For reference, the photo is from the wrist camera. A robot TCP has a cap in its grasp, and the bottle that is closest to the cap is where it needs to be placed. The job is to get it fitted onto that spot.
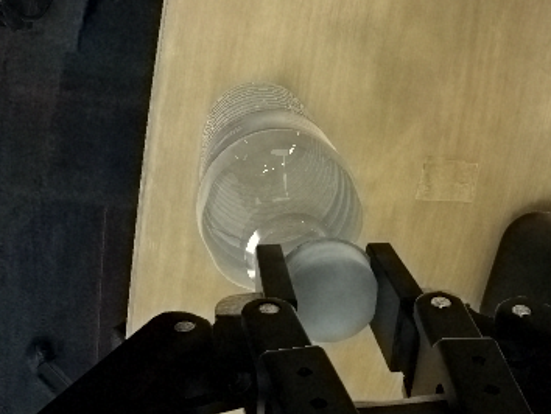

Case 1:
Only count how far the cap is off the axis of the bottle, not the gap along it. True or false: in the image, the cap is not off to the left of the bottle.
True

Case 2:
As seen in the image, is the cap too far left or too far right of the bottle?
Too far right

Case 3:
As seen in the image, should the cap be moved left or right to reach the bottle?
Left
